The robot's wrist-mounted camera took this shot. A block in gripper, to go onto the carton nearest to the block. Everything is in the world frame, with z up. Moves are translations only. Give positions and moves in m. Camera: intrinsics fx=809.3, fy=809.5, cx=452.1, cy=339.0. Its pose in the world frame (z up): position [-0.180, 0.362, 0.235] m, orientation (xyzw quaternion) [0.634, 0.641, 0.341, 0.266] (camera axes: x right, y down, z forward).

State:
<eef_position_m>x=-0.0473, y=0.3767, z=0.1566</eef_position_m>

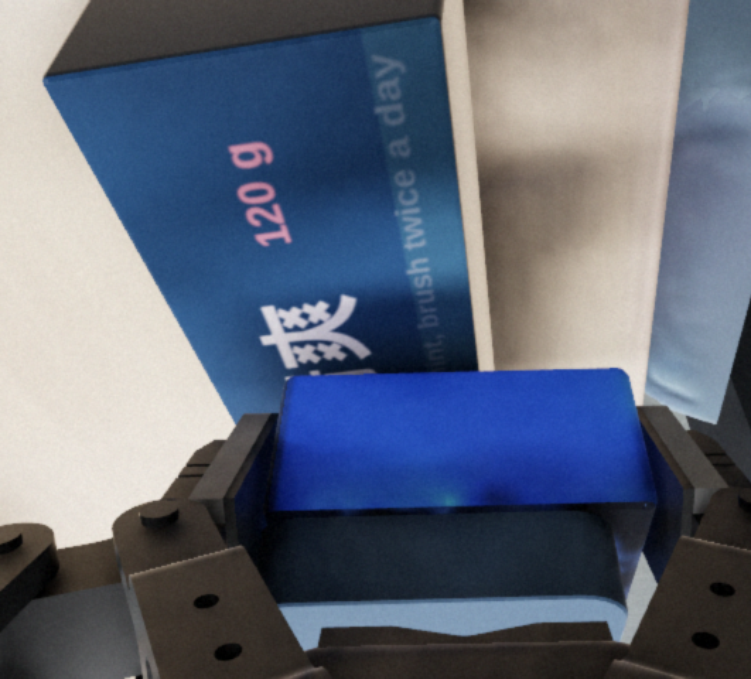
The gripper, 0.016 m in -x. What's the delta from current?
x=-0.0160, y=0.0000, z=0.0000
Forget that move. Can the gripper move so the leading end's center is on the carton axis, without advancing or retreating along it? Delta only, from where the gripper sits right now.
x=-0.0117, y=-0.0201, z=0.0000
